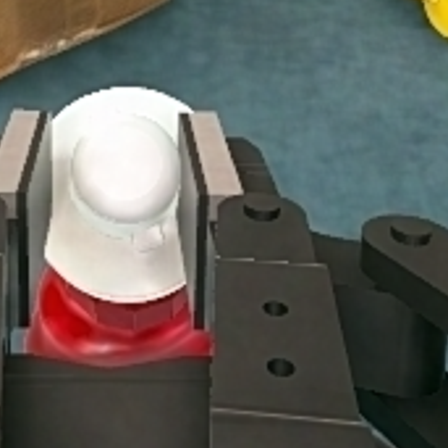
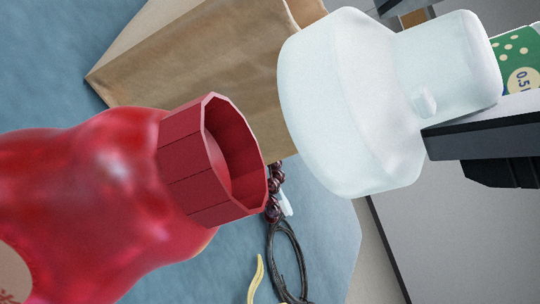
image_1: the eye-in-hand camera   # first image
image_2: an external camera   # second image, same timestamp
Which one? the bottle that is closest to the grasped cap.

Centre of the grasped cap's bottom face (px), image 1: [128, 200]
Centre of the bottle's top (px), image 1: [130, 237]
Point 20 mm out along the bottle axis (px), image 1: [129, 199]
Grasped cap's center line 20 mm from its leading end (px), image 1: [126, 181]
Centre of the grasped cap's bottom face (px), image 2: [329, 115]
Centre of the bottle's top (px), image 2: [238, 151]
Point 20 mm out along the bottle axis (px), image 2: [303, 126]
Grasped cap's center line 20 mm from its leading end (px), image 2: [408, 83]
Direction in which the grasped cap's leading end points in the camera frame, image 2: [-0.76, 0.28, 0.58]
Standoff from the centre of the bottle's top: 28 mm
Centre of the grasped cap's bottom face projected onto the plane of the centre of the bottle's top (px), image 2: [232, 153]
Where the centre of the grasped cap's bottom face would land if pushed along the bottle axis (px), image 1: [129, 252]
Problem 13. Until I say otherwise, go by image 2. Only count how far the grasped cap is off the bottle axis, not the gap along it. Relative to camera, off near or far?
Near
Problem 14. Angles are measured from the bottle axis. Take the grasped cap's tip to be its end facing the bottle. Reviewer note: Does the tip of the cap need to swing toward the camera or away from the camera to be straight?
The tip needs to swing 16° toward the camera.
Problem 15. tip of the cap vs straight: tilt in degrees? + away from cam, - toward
+16°
